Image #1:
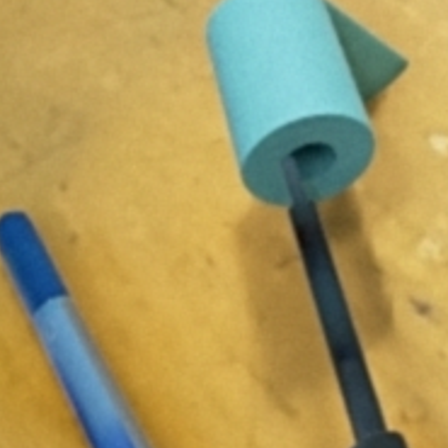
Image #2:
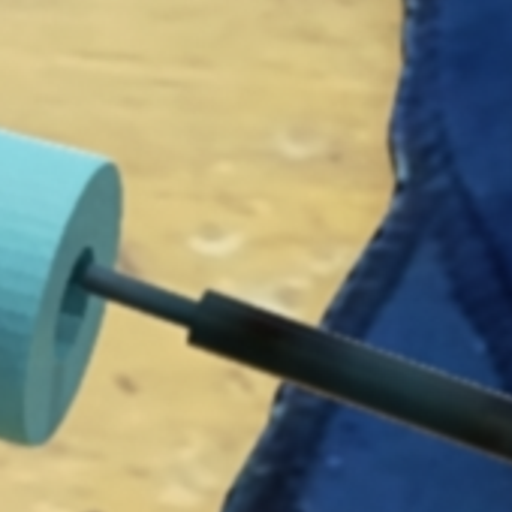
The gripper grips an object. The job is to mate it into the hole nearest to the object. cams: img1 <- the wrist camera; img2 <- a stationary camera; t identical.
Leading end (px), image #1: (287, 160)
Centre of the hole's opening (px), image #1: (309, 161)
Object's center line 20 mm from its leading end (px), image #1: (322, 269)
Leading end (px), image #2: (86, 277)
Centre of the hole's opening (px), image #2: (74, 304)
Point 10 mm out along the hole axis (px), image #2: (195, 336)
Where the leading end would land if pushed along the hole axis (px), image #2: (68, 272)
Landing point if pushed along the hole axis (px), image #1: (285, 153)

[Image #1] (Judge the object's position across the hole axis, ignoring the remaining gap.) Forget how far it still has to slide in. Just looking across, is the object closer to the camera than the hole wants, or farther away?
closer

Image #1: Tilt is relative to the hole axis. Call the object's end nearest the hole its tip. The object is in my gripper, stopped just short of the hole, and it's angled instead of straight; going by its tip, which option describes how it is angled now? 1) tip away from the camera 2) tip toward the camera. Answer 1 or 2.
2

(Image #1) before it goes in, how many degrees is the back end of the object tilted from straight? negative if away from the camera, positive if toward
-5°

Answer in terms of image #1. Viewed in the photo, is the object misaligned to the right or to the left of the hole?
Left

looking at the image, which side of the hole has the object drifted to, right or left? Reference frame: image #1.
left

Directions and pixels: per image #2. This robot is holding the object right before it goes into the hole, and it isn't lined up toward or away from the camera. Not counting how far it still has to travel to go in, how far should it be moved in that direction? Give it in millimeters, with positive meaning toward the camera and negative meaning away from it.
-5 mm

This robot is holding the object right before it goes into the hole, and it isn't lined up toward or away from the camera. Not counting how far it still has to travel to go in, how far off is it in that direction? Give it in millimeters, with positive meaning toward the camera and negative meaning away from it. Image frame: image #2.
+5 mm
